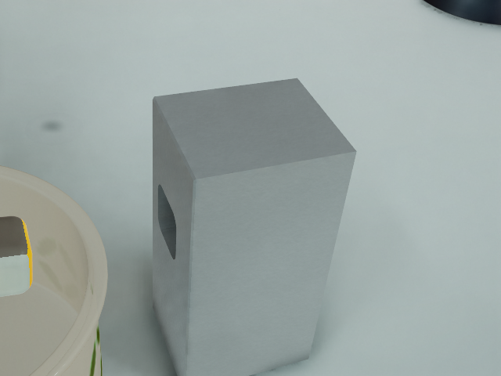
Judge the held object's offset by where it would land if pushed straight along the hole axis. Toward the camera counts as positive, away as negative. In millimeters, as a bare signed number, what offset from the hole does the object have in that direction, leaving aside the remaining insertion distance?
2.3

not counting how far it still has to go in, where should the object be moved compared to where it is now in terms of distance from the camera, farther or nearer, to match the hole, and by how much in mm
farther, 2.3 mm

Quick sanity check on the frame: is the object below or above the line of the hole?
Below

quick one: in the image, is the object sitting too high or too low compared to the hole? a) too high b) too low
b

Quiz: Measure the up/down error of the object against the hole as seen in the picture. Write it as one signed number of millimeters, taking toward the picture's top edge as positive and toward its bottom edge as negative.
-1.3 mm

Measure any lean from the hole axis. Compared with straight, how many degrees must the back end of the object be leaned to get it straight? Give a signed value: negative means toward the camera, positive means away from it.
+4°

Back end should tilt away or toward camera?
away

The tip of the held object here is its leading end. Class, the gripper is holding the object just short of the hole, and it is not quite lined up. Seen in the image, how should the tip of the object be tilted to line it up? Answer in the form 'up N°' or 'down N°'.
up 4°

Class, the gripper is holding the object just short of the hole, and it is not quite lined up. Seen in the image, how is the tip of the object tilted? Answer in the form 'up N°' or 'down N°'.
down 4°
